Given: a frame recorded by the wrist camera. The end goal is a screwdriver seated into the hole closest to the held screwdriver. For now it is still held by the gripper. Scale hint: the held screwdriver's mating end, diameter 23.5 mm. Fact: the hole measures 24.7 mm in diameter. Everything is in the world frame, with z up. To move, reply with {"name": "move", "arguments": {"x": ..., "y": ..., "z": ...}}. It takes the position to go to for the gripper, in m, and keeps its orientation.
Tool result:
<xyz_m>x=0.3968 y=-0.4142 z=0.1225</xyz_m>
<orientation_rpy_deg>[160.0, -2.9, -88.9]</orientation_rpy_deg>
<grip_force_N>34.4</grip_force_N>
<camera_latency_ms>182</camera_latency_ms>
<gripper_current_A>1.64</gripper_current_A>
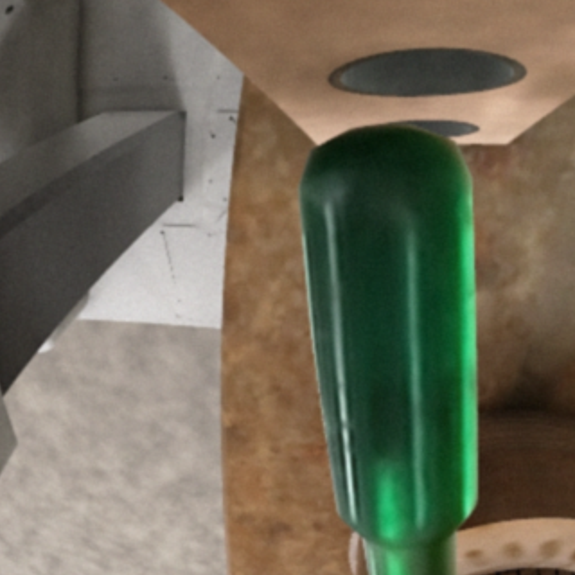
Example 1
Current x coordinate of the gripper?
0.3968

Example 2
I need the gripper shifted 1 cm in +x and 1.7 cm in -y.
{"name": "move", "arguments": {"x": 0.4068, "y": -0.4312, "z": 0.1225}}
